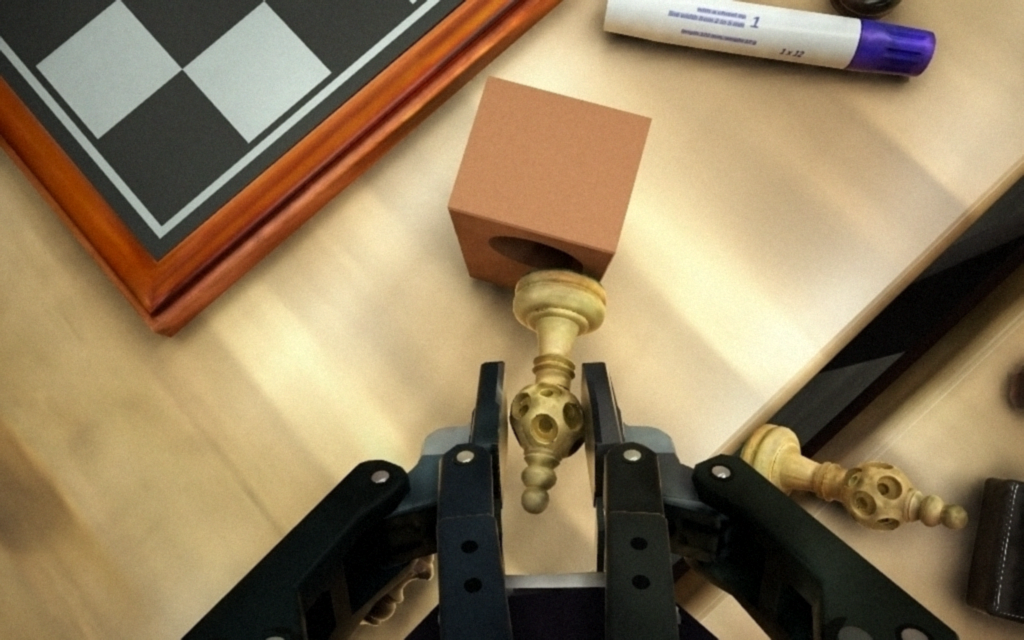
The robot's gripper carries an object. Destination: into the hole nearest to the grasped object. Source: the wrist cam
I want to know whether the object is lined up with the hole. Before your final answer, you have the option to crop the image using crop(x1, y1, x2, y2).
crop(360, 60, 820, 520)
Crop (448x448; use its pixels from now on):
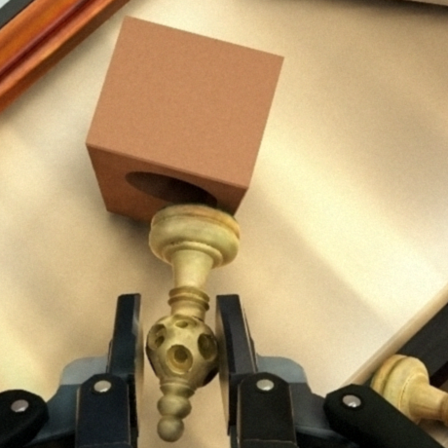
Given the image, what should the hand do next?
Swing the object's tail end 8° to the left and 17° further from the camera, pivoting on its leading end. Move the object 10.3 mm to the left and 11.8 mm nearer to the camera. Then slide it straight in.
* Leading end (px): (195, 224)
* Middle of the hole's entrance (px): (170, 190)
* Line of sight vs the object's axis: 62°
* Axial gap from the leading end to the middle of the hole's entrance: 5.2 mm
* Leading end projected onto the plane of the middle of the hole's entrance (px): (200, 208)
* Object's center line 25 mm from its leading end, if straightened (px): (174, 301)
